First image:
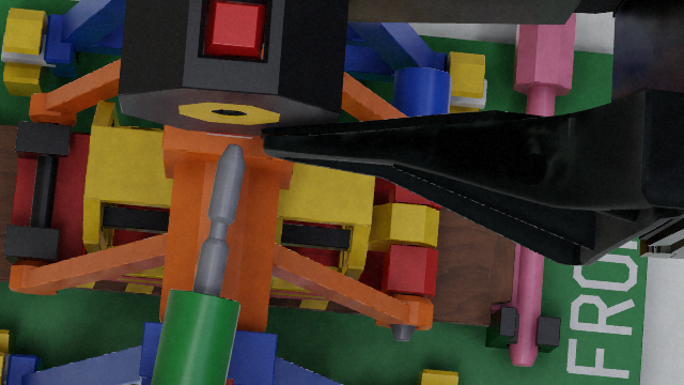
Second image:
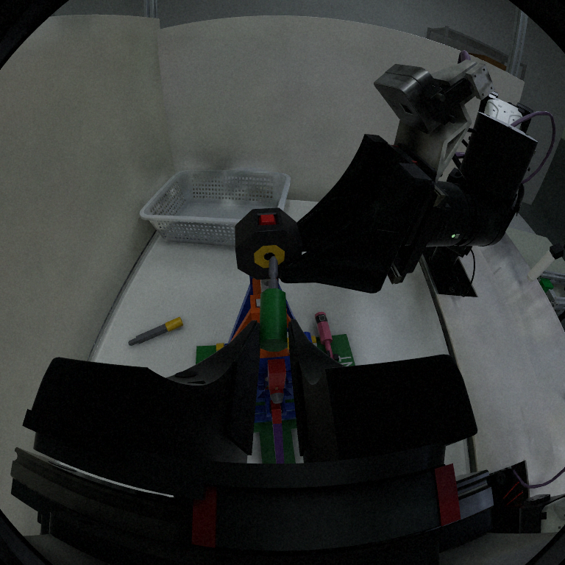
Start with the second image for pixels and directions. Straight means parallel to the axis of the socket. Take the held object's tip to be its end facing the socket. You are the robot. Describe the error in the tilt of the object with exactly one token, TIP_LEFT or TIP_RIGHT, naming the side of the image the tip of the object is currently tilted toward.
TIP_RIGHT

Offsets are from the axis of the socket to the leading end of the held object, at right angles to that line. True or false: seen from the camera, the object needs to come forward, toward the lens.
False

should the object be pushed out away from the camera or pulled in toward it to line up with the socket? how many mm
pushed out away from the camera, 7 mm

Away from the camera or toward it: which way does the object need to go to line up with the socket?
away

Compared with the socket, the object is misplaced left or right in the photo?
Right
